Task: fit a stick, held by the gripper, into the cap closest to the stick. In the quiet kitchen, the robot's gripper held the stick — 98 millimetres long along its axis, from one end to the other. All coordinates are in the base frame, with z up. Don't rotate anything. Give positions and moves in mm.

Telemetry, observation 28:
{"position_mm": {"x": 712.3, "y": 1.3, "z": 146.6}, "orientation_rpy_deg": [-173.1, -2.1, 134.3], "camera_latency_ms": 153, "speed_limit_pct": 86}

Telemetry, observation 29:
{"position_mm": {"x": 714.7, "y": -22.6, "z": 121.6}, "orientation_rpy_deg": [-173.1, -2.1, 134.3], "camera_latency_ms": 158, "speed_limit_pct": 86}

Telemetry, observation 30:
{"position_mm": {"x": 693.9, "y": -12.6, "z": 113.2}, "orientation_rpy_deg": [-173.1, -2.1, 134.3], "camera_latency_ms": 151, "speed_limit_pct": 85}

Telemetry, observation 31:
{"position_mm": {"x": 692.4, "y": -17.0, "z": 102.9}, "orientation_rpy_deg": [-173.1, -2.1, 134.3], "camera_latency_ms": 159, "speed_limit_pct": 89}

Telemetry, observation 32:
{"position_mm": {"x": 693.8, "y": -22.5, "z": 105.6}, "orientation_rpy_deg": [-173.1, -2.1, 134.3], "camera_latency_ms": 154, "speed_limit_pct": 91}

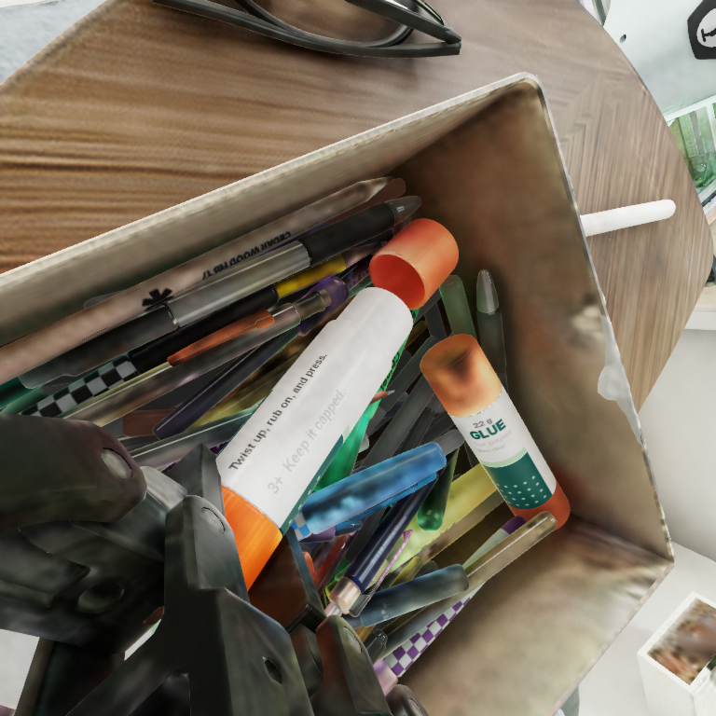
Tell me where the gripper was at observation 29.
{"x": 714.7, "y": -22.6, "z": 121.6}
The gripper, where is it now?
{"x": 693.8, "y": -22.5, "z": 105.6}
